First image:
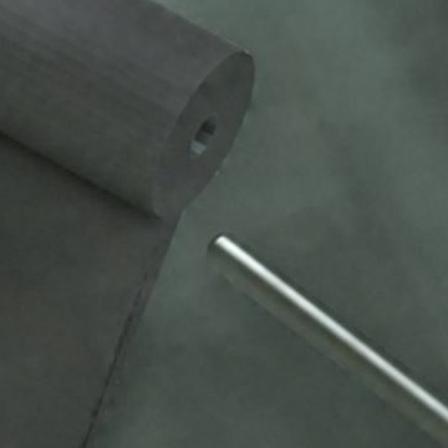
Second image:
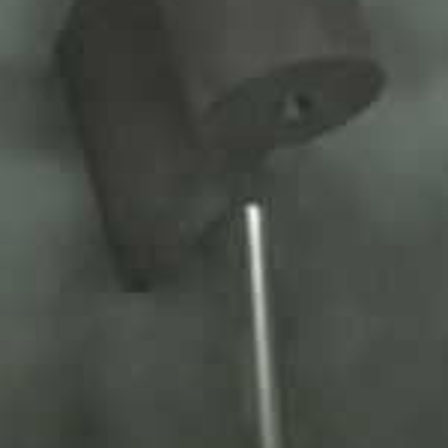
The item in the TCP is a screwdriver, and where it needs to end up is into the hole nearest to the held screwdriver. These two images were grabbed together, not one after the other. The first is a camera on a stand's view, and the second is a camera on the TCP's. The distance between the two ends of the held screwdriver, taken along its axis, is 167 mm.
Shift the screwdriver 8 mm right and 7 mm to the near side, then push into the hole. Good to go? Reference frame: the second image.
Not yet. Swing the screwdriver's tail end 12° right and 4° to the far side, pivoting on its leading end. Then make that move, and push it straight in.

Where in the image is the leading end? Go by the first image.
(215, 245)

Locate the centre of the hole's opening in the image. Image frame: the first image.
(204, 135)

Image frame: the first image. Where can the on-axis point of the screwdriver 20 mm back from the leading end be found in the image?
(338, 339)

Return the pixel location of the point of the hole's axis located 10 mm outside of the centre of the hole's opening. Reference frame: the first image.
(275, 174)

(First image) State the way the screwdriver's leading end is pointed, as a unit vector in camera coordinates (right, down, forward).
[-0.74, -0.56, 0.37]

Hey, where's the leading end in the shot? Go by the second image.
(251, 207)

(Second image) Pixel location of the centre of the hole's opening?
(291, 106)

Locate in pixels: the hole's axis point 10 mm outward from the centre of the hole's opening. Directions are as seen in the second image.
(317, 188)

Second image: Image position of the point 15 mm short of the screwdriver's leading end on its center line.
(260, 331)

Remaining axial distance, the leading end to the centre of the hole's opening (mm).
7 mm

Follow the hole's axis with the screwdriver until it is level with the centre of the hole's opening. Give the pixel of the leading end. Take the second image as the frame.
(233, 151)

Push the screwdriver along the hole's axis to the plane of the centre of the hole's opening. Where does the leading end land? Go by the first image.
(164, 217)

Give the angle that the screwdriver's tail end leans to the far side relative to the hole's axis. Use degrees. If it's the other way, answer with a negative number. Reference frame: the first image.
-10

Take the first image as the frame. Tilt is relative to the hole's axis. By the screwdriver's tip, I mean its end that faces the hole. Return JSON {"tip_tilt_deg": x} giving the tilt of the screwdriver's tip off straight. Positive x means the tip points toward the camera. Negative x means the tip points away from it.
{"tip_tilt_deg": -10}
